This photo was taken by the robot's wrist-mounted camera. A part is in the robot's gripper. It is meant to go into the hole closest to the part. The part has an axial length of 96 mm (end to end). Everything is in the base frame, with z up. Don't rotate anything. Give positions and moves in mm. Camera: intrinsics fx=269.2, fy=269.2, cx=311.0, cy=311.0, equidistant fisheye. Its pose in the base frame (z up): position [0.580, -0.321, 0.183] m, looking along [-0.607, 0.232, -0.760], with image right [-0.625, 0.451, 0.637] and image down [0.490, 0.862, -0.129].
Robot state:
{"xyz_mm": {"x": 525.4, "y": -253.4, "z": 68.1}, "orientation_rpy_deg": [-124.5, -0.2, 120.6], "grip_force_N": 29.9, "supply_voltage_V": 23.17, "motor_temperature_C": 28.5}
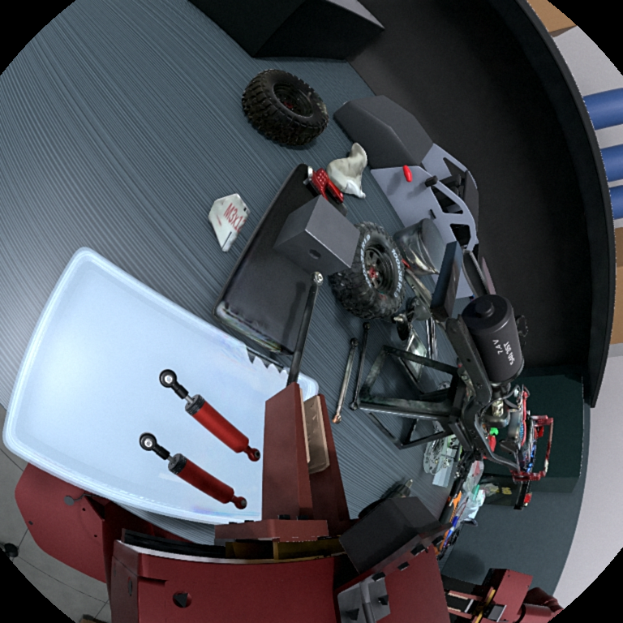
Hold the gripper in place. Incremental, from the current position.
{"x": 0.0, "y": 0.0, "z": 0.0}
